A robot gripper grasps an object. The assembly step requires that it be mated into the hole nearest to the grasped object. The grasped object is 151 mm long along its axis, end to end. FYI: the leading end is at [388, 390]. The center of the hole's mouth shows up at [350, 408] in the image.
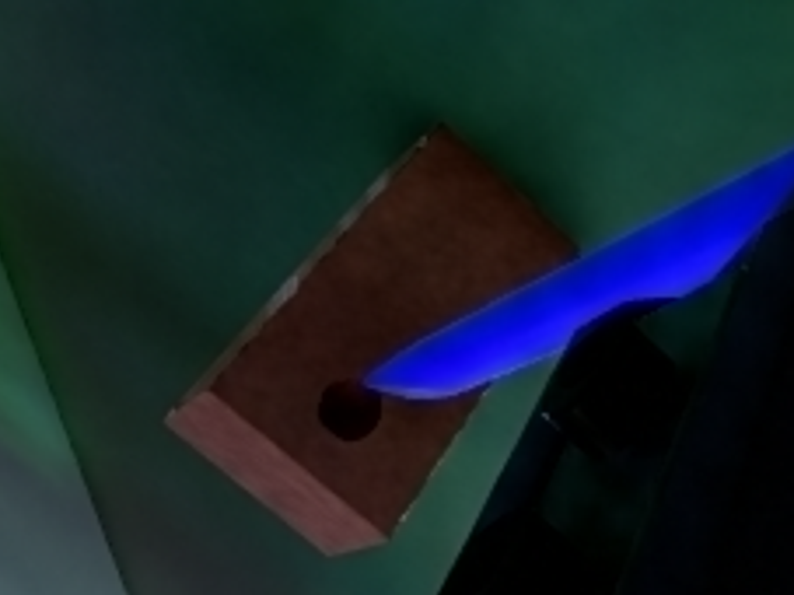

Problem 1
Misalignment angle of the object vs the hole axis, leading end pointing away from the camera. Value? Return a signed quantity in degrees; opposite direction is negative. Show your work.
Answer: Leading end at [388, 390]
50 mm back along its center line: [569, 305]
If it were straight, that would be at [562, 303]
The difference has a component of 6.0 px farther from the camera
At about 7.59 px/mm, that's 6.0 / 7.59 = 0.8 mm
Its back end leans asin(0.8 / 50) = 1° that way, so its leading end points closer to the camera
Answer: -1
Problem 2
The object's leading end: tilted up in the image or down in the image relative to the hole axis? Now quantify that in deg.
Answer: up, 1 deg
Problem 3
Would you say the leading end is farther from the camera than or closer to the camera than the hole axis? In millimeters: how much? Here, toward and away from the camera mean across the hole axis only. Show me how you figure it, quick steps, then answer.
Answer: Leading end at [388, 390], hole at [350, 408]
Gap along the axis ≈ 8.7 mm
Pushed straight in, it lands at [365, 401]
Its miss has a component of 16.0 px farther from the camera
Scale that way ≈ 6.71 px/mm
Offset = 16.0 / 6.71 = 2.4 mm
Answer: farther, 2.4 mm
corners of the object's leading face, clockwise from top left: [362, 378], [415, 392], [413, 401], [359, 387]
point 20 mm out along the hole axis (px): [405, 381]
